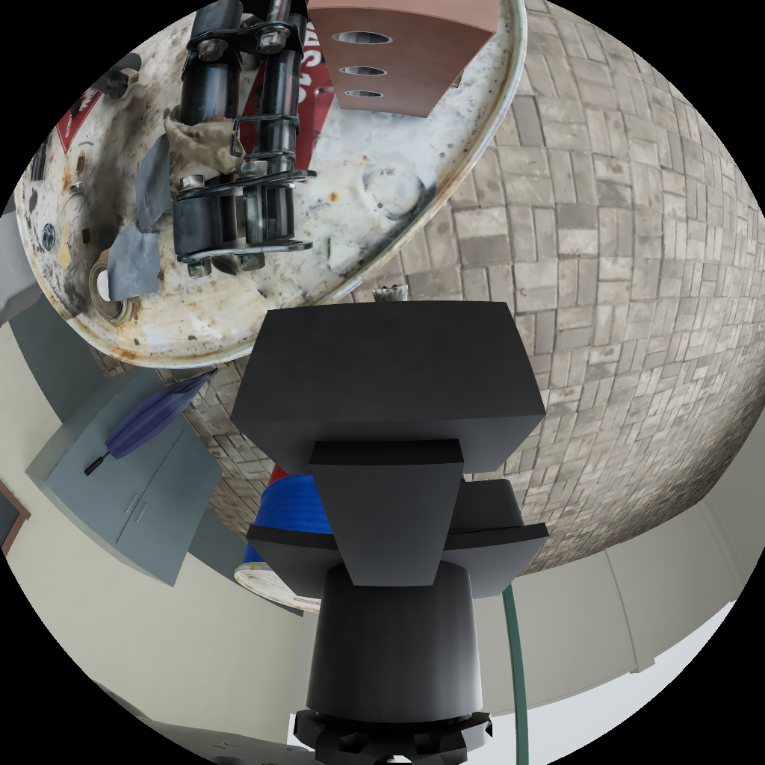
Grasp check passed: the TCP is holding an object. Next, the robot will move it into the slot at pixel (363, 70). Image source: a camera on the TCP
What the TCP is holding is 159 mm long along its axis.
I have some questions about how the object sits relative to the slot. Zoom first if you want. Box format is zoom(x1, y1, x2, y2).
zoom(290, 0, 620, 330)
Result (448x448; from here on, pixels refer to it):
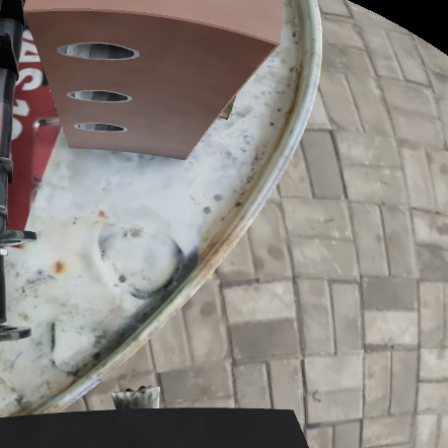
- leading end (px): [135, 387]
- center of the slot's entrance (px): [99, 96]
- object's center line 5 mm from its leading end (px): [136, 401]
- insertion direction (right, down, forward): [0.11, -0.82, -0.56]
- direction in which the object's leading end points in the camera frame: [-0.06, -0.80, -0.60]
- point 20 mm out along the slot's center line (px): [92, 143]
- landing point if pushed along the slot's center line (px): [175, 93]
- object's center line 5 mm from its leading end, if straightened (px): [133, 401]

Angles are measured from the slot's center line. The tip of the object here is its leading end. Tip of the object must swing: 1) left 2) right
2

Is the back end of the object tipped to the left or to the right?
right

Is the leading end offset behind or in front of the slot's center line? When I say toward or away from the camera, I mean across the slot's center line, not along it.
in front
